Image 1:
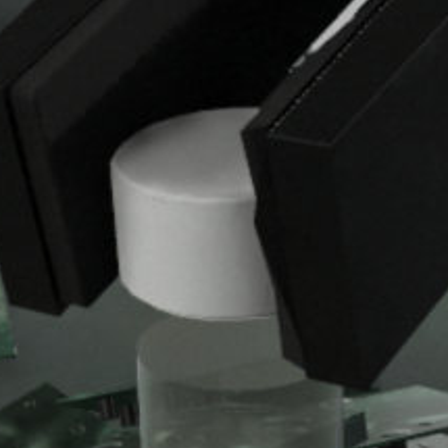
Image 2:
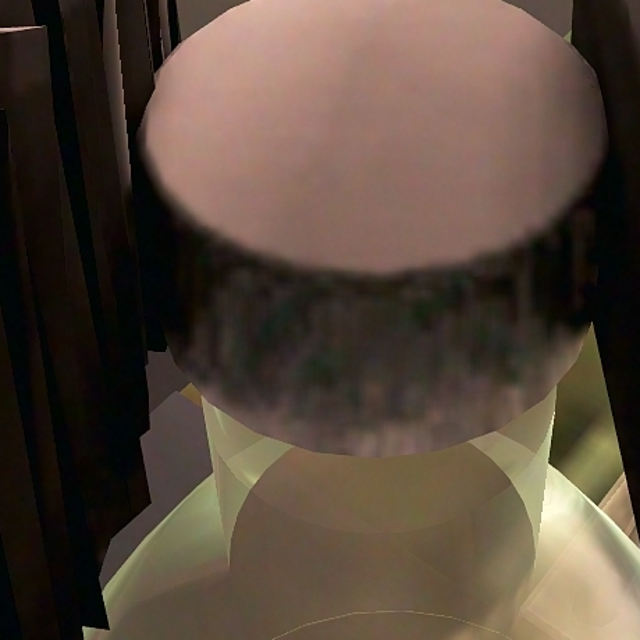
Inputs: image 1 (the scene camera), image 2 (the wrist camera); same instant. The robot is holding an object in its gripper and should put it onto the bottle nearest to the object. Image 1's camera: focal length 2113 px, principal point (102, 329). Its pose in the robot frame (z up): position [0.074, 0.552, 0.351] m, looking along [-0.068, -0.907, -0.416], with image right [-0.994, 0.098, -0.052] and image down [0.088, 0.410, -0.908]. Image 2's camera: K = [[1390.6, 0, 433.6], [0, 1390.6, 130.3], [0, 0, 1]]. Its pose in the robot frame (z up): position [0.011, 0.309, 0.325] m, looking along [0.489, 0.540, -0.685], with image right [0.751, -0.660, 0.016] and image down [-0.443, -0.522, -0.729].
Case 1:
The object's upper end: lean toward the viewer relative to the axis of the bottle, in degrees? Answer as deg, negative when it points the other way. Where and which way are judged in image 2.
-2
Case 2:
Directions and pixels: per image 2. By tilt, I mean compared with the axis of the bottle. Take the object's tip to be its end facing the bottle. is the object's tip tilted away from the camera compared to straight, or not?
no
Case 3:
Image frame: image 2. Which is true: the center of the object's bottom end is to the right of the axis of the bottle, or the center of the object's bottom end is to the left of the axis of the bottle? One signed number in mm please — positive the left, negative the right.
0.1
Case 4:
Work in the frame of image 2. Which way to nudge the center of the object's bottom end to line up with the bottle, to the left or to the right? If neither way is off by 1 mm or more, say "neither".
neither
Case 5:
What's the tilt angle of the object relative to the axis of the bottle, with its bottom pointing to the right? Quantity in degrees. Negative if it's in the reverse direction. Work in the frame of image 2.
0
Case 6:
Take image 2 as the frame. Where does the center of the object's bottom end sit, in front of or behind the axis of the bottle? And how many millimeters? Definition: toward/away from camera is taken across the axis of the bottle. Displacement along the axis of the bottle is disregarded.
0.2 mm in front
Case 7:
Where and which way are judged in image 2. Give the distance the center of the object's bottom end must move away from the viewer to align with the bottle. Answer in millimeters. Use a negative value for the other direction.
0.2
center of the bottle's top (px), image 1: (239, 344)
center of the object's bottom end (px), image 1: (238, 271)
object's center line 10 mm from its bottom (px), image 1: (233, 184)
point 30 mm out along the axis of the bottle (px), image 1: (231, 75)
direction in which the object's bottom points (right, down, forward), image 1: [0.08, 0.89, 0.44]
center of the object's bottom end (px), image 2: (377, 289)
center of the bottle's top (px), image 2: (379, 375)
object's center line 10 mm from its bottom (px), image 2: (376, 160)
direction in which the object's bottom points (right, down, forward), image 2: [-0.02, 0.76, 0.65]
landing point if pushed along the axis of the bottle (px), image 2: (378, 377)
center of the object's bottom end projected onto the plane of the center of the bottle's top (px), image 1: (240, 344)
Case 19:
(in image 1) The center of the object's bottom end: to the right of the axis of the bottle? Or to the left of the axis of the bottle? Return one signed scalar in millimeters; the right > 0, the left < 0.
0.1
